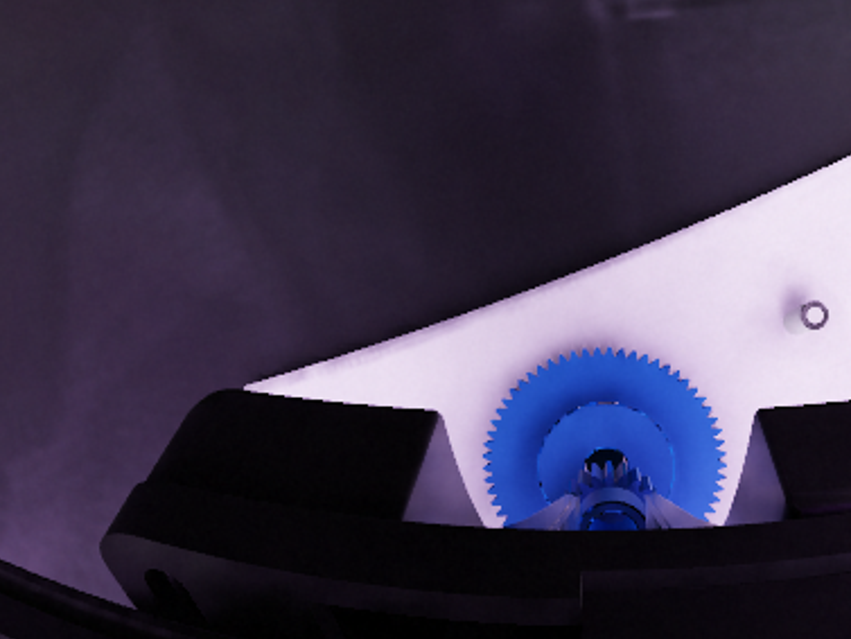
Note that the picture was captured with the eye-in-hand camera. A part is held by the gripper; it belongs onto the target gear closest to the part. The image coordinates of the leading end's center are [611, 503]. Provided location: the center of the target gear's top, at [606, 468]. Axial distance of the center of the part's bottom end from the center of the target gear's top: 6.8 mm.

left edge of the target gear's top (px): [536, 466]
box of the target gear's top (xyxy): [536, 402, 675, 533]
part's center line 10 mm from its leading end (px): [611, 517]
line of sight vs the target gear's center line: 6 deg
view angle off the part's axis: 19 deg
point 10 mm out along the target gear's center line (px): [607, 472]
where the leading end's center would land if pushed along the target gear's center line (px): [610, 499]
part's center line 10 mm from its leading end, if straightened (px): [612, 510]
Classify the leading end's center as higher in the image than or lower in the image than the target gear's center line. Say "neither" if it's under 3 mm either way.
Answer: lower
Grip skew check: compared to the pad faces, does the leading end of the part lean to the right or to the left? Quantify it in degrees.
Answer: 1 deg left
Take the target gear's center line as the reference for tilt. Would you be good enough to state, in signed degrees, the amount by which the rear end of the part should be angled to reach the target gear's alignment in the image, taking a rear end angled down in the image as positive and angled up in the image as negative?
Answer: -10°
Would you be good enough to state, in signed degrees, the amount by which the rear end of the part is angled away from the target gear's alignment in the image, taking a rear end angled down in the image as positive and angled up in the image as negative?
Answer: +10°
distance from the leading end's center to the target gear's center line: 8.0 mm
